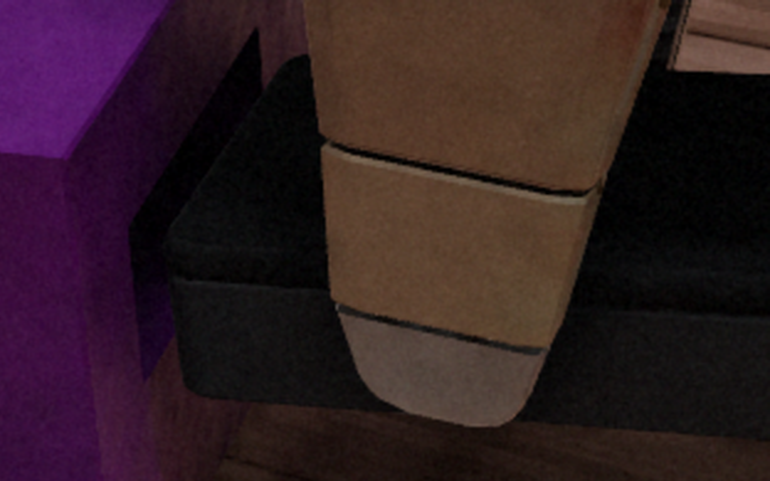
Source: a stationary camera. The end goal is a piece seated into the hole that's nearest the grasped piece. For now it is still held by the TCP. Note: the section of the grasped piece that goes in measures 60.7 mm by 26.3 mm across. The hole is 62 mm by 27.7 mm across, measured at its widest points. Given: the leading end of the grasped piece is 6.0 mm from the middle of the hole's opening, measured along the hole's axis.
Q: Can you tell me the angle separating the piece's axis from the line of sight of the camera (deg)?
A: 71 degrees

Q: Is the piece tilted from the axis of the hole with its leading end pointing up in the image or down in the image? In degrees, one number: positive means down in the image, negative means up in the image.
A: 3

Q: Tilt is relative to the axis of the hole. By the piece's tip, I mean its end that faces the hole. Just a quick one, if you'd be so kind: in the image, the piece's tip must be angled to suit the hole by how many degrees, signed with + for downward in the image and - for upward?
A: -3°

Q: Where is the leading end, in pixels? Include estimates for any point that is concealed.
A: (230, 218)

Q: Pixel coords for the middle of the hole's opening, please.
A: (202, 198)

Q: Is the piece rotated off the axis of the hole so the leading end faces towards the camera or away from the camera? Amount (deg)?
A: away, 2 degrees

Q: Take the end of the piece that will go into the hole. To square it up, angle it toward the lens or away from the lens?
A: Toward the lens

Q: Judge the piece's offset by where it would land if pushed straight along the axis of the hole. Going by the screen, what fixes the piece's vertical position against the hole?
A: Bring it higher

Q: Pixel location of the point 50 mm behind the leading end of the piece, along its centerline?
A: (554, 239)

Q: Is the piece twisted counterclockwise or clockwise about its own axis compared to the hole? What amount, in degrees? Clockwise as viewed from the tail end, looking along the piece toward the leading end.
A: clockwise, 2 degrees

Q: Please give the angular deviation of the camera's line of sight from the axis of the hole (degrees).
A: 72 degrees

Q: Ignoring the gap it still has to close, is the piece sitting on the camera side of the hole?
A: Yes

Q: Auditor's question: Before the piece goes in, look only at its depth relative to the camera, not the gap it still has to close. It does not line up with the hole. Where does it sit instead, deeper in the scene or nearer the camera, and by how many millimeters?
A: Nearer the camera, 4 mm

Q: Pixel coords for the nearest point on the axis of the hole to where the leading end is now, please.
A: (240, 202)

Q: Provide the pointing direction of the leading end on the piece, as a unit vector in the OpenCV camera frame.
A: [-0.93, -0.08, 0.36]

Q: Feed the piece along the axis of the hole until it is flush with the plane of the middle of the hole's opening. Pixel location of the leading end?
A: (193, 213)

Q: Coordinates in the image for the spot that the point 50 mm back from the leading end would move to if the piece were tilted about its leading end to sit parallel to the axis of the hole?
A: (556, 254)
